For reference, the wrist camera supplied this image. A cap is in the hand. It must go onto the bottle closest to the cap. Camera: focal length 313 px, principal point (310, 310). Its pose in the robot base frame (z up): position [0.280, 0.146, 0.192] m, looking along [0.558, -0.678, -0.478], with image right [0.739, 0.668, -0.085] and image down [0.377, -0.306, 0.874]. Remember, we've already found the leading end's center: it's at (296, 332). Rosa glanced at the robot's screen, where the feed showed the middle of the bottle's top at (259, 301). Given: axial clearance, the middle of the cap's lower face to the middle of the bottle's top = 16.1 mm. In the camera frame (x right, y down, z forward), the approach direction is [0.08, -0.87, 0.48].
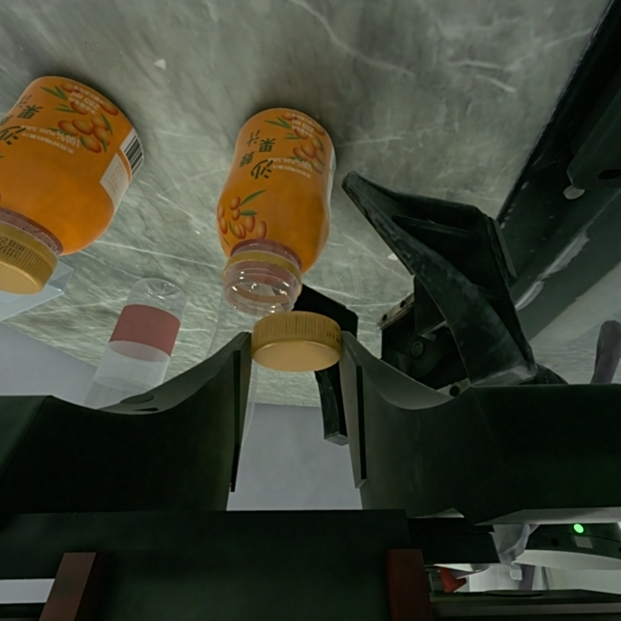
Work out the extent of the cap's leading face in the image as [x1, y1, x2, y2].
[252, 311, 340, 349]
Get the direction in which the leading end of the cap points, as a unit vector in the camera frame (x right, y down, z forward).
[-0.01, -0.87, 0.49]
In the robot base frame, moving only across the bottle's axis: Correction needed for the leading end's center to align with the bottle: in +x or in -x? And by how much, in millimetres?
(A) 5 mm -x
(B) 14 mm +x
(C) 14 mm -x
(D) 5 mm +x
C
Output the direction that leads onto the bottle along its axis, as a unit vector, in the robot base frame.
[0.00, 0.00, -1.00]
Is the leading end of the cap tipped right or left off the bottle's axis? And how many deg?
Left, 5°
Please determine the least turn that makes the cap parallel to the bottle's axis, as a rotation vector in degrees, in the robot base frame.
[4, -4, 0]
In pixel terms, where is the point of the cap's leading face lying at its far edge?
(291, 349)
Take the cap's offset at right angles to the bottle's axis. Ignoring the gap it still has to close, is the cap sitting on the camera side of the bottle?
Yes
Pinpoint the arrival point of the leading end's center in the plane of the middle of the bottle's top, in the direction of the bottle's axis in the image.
(300, 302)
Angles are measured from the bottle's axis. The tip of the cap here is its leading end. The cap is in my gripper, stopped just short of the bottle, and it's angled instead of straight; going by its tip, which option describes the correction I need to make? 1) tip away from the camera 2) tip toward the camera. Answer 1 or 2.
2
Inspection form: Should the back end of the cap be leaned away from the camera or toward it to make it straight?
The back end should be leaned 2° away from the camera.
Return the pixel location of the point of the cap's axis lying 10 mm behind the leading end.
(296, 352)
